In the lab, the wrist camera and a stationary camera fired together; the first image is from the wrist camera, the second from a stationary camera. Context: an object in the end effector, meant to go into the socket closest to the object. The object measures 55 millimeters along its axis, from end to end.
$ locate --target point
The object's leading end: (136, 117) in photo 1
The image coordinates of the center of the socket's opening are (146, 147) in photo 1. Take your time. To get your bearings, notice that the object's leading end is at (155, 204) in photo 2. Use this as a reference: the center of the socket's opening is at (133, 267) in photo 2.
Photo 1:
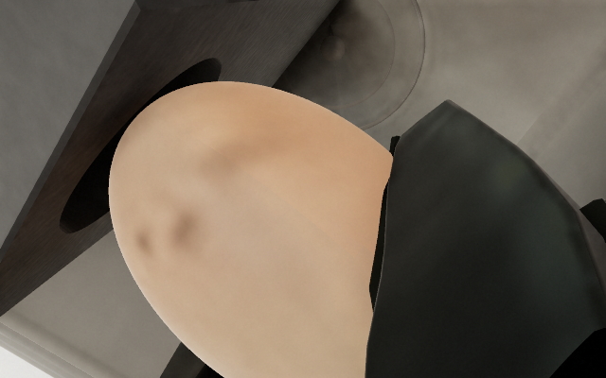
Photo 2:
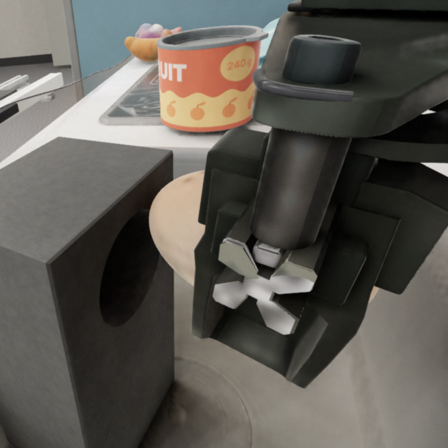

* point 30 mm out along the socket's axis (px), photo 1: (284, 264)
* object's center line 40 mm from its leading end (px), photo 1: (364, 311)
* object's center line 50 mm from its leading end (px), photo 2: (349, 277)
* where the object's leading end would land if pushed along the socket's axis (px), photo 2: (152, 203)
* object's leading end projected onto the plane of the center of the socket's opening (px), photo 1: (129, 111)
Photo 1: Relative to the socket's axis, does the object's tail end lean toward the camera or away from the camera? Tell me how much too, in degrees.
away, 8 degrees
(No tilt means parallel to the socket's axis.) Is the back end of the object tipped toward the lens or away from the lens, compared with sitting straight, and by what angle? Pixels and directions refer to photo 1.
Away from the lens, 8°
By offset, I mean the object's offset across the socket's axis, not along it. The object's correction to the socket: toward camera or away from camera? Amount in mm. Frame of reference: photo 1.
Away from camera, 20.1 mm.
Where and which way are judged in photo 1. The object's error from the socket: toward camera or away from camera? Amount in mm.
Toward camera, 20.1 mm.
